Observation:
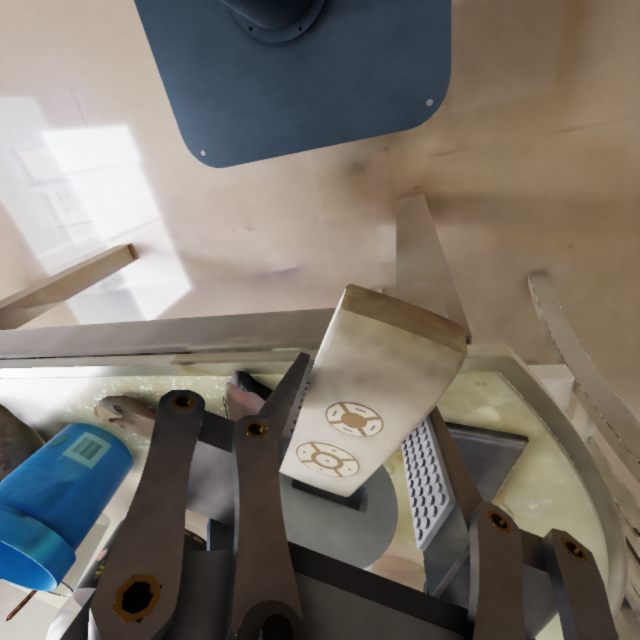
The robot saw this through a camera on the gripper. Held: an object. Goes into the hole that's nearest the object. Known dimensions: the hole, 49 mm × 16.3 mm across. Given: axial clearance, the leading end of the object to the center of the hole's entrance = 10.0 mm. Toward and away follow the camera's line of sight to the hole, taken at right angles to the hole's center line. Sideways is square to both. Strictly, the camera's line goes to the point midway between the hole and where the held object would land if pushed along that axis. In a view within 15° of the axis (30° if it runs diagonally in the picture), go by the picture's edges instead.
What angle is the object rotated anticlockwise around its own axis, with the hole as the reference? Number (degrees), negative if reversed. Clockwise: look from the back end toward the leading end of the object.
-1
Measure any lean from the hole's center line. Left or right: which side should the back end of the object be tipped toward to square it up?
Left
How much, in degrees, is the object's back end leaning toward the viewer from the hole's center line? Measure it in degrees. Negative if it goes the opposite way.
6
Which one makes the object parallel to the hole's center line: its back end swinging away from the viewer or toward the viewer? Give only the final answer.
away
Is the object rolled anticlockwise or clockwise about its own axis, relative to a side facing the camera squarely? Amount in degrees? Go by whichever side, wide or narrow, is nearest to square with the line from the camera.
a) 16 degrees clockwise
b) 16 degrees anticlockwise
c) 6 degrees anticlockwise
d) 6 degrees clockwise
b
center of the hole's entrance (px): (330, 487)
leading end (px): (313, 474)
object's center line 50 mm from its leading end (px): (337, 434)
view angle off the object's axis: 26 degrees
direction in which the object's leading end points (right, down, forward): [-0.26, 0.71, 0.65]
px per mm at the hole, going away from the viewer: 1.5
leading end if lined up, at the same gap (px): (335, 479)
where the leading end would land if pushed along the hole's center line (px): (309, 483)
